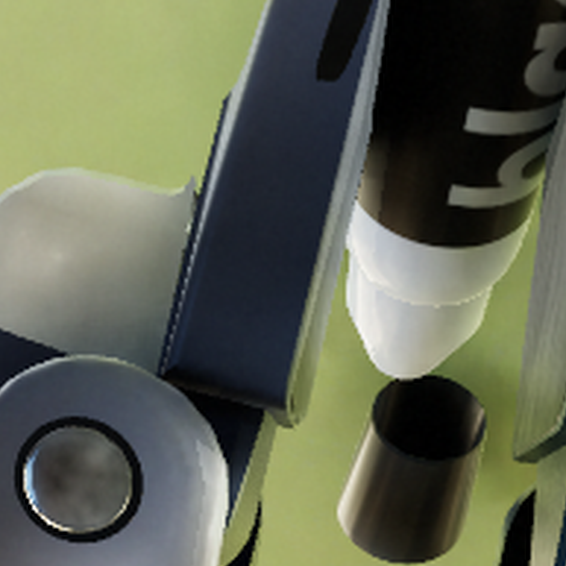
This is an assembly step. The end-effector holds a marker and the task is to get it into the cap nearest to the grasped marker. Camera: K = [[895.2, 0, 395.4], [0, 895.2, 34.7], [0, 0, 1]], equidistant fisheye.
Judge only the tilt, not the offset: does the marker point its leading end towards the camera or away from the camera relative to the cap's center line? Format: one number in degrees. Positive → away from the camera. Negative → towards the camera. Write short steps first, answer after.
Leading end at (404, 349)
30 mm back along its center line: (445, 161)
If it were straight, that would be at (455, 126)
The difference has a component of 32.1 px towards the camera
At about 5.94 px/mm, that's 32.1 / 5.94 = 5.4 mm
Its tail end leans asin(5.4 / 30) = 10° that way, so its leading end points away from the camera
So: 10

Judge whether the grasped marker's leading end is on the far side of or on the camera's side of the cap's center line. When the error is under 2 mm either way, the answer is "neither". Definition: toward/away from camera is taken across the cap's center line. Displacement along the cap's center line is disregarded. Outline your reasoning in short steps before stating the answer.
Leading end at (404, 349), cap at (429, 416)
Gap along the axis ≈ 17.8 mm
Pushed straight in, it lands at (381, 443)
Its miss has a component of 37.4 px towards the camera
Scale that way ≈ 5.93 px/mm
Offset = 37.4 / 5.93 = 6.3 mm
So: Camera's side
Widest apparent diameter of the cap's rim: 113 px
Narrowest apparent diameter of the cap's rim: 84 px
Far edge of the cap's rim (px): (439, 377)
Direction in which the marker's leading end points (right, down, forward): [-0.12, 0.80, 0.59]
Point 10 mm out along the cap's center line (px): (444, 366)
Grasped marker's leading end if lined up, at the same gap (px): (456, 322)
